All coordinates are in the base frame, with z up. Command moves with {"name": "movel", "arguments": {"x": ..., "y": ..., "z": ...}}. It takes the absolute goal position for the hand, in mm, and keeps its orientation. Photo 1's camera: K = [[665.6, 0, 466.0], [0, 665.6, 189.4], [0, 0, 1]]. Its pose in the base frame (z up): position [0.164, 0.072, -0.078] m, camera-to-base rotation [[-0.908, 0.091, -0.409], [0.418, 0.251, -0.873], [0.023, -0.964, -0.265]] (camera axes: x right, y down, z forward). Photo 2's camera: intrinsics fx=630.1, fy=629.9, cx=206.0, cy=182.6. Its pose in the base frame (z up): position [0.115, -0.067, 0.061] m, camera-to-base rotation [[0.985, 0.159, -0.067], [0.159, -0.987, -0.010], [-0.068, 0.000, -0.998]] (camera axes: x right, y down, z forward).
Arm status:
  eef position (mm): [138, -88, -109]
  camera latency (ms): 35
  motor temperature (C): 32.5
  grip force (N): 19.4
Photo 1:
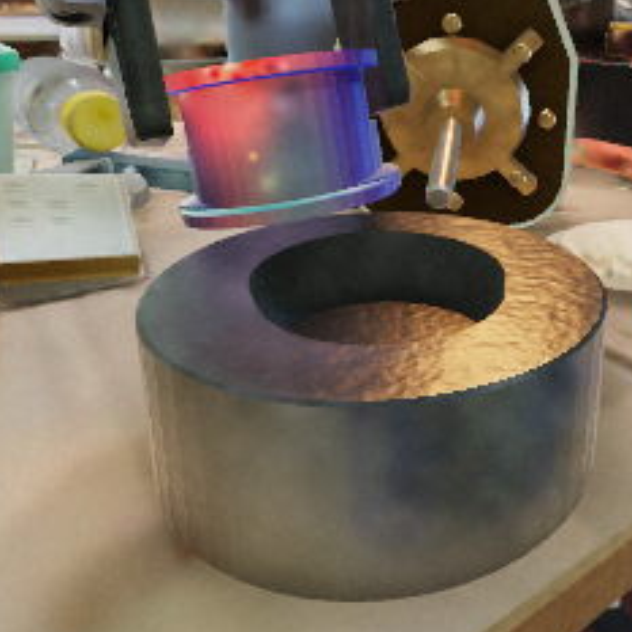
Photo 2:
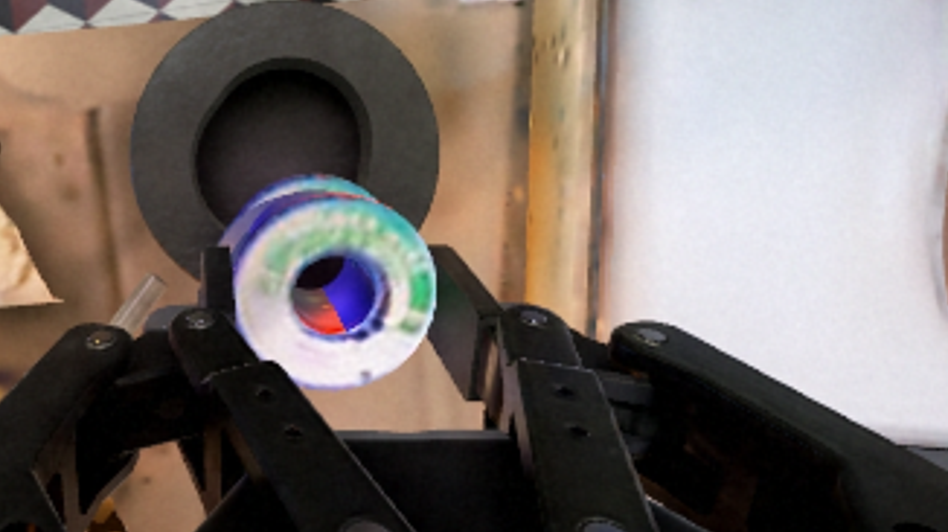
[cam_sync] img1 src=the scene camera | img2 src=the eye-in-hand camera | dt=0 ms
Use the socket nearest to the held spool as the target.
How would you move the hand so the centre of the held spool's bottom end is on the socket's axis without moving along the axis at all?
{"name": "movel", "arguments": {"x": 127, "y": -54, "z": -109}}
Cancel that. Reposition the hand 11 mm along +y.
{"name": "movel", "arguments": {"x": 138, "y": -77, "z": -109}}
